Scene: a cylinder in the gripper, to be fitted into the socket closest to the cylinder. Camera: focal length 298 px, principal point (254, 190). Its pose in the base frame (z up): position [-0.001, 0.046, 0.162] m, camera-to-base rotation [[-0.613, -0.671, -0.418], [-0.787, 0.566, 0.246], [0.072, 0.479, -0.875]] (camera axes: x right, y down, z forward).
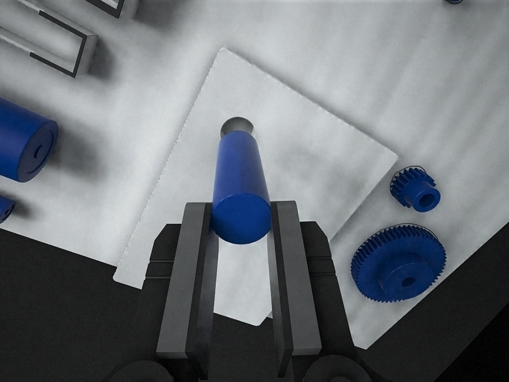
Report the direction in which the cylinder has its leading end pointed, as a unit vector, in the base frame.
[0.01, -0.01, -1.00]

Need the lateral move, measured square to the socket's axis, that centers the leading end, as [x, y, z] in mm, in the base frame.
[-2.9, 1.5, 0.0]

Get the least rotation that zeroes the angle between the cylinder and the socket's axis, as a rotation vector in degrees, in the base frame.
[0, 0, 0]

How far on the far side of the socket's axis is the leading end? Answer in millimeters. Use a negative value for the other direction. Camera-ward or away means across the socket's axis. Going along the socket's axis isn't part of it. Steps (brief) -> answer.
Leading end at (238, 149), socket at (238, 134)
Gap along the axis ≈ 29.5 mm
Pushed straight in, it lands at (236, 127)
Its miss has a component of 6.5 px closer to the camera
Scale that way ≈ 2.0 px/mm
Offset = 6.5 / 2.0 = 3.2 mm
Final answer: -3.2

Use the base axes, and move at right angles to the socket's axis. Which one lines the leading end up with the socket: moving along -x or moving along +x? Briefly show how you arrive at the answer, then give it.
Move right ≈ 0.4 mm, along [-0.58, -0.81, 0.00]
Move farther from the camera ≈ 3.2 mm, along [-0.81, 0.58, 0.00]
x: 0.4 × -0.58 + 3.2 × -0.81 = -2.8 mm
Final answer: -x

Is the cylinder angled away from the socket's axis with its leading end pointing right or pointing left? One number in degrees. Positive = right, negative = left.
0

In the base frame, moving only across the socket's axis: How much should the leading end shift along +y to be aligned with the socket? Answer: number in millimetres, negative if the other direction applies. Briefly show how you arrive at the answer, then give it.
Move right ≈ 0.4 mm, along [-0.58, -0.81, 0.00]
Move farther from the camera ≈ 3.2 mm, along [-0.81, 0.58, 0.00]
y: 0.4 × -0.81 + 3.2 × 0.58 = 1.5 mm
Final answer: +1.5
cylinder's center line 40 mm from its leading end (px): (241, 202)
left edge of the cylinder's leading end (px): (217, 150)
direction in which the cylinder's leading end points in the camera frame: [-0.07, -0.49, 0.87]
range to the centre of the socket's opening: 14.8 cm
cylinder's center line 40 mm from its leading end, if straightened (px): (241, 200)
